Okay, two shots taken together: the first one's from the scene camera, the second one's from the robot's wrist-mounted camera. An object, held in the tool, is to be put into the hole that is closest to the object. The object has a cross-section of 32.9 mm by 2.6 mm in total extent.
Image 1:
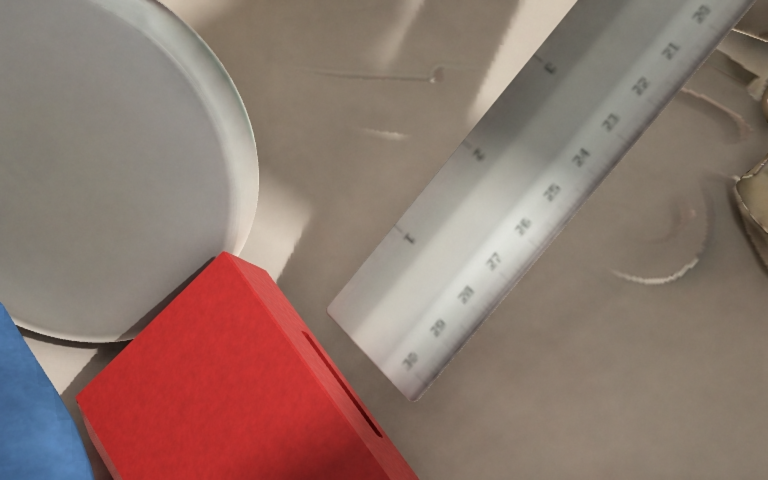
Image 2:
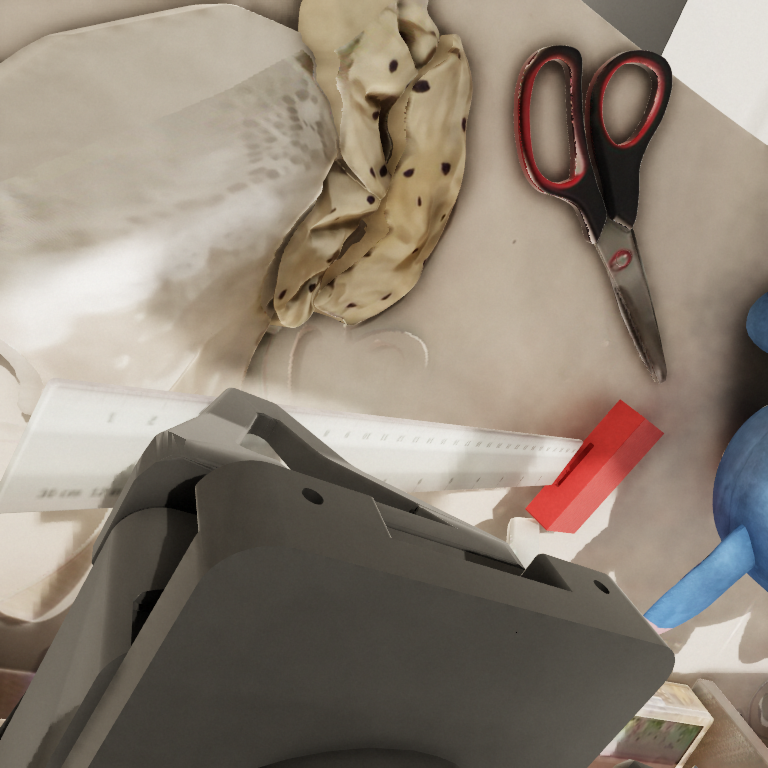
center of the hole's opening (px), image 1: [341, 382]
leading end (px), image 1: [367, 356]
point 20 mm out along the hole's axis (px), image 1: [402, 324]
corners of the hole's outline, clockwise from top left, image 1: [300, 329], [306, 332], [384, 438], [377, 436]
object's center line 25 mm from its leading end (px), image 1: [435, 275]
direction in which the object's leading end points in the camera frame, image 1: [-0.63, 0.77, 0.15]
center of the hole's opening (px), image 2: [574, 465]
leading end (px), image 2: [566, 462]
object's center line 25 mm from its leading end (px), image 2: [550, 462]
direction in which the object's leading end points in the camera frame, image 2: [0.58, 0.11, 0.81]
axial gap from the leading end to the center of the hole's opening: 8.5 mm
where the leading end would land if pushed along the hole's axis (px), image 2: [570, 464]
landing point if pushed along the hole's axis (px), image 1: [342, 380]
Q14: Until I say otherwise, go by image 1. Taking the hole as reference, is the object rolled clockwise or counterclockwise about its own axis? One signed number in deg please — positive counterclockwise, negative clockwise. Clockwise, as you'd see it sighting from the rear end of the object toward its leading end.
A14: 2
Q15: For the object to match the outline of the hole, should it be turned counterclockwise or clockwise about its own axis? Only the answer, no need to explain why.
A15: clockwise
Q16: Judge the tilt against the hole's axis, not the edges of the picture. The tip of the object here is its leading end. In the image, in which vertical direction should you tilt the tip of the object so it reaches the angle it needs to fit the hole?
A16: Up
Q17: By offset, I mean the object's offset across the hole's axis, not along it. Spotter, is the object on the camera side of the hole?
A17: No
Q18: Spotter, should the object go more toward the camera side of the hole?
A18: Yes
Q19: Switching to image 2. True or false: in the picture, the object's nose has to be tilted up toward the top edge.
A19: False
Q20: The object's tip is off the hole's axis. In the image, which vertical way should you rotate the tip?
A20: Down
